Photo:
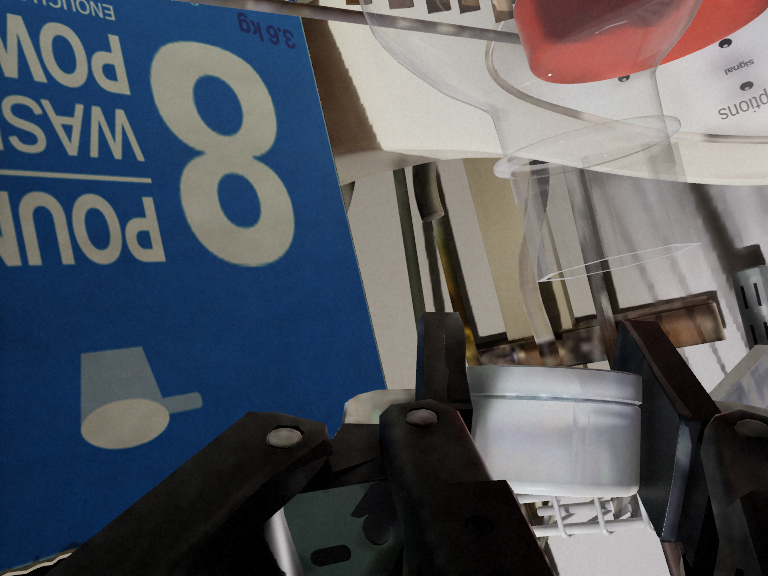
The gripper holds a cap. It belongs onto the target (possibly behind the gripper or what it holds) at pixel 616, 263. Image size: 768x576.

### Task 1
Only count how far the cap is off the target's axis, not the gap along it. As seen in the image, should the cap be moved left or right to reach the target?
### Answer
Right
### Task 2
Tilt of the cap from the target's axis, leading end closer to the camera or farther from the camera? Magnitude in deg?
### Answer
farther, 7°
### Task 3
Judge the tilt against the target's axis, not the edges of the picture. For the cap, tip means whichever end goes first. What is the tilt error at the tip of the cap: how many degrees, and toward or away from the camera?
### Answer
7° away from the camera
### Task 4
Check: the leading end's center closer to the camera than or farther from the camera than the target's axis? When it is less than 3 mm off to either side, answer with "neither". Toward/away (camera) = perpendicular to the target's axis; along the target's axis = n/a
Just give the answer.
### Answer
farther
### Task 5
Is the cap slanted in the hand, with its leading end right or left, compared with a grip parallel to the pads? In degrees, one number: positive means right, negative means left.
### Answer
1
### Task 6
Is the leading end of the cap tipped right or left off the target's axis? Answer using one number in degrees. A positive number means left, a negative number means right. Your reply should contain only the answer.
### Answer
-14
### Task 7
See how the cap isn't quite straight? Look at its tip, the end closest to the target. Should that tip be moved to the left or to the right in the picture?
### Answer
Left
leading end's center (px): [547, 373]
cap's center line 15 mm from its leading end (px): [545, 463]
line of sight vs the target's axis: 86°
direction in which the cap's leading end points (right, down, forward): [0.05, -0.99, 0.16]
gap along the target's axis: 15.1 mm
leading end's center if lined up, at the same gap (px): [638, 355]
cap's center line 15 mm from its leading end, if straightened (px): [567, 461]
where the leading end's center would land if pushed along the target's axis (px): [527, 286]
